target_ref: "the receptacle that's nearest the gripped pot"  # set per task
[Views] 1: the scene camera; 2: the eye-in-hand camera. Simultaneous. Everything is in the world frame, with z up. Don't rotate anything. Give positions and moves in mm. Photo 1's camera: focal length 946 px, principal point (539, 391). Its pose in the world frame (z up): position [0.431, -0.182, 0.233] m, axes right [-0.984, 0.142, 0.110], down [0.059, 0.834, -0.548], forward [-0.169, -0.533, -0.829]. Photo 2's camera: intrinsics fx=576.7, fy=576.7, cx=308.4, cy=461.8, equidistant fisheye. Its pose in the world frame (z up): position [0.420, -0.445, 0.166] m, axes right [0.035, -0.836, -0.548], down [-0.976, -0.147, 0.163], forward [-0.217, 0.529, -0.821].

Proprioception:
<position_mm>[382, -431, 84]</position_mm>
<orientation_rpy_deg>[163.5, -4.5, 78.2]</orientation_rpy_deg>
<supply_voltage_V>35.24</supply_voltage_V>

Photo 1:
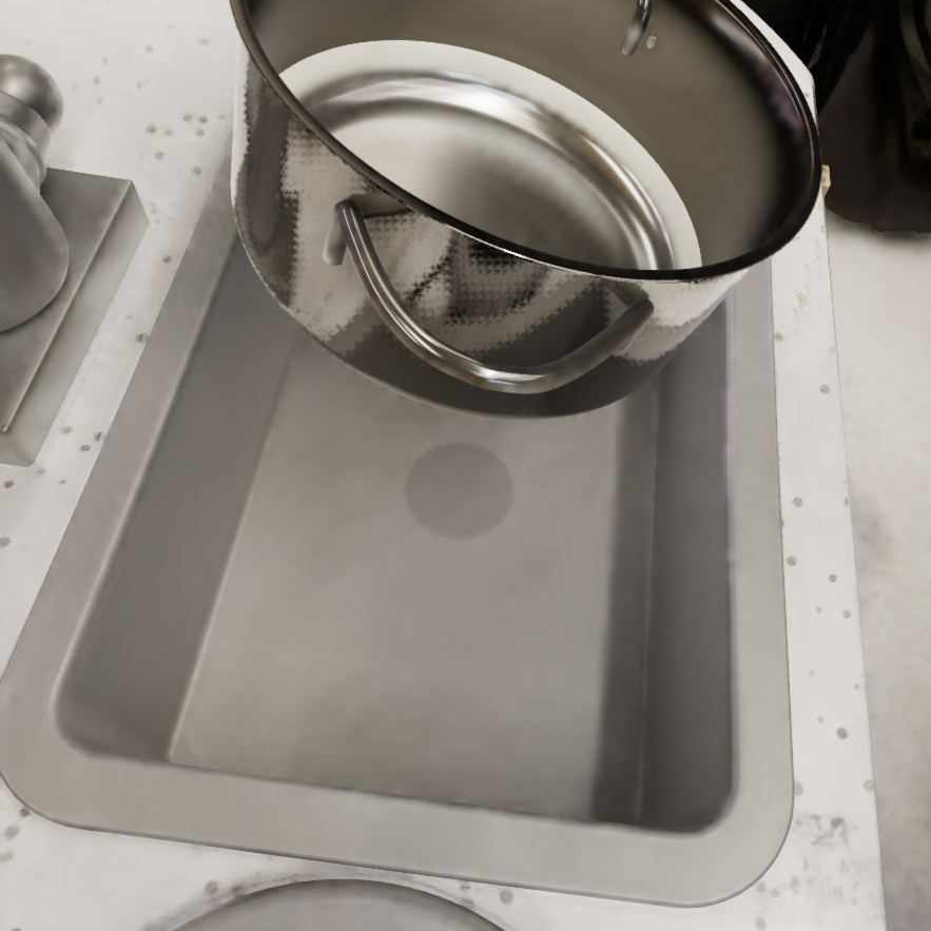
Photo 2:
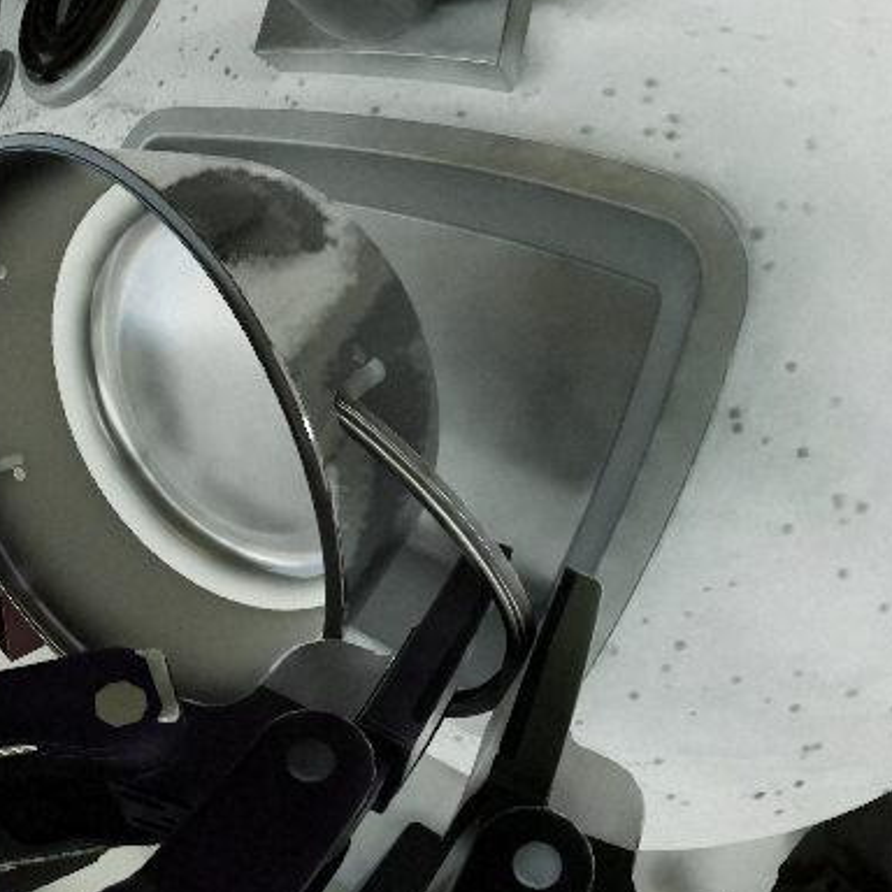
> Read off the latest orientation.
[163.5, -4.5, 78.2]

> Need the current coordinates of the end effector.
[382, -431, 84]

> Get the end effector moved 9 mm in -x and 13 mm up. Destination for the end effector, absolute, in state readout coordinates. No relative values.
[373, -431, 97]

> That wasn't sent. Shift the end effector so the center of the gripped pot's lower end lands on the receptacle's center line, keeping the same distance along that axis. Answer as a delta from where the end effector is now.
[0, 12, 0]
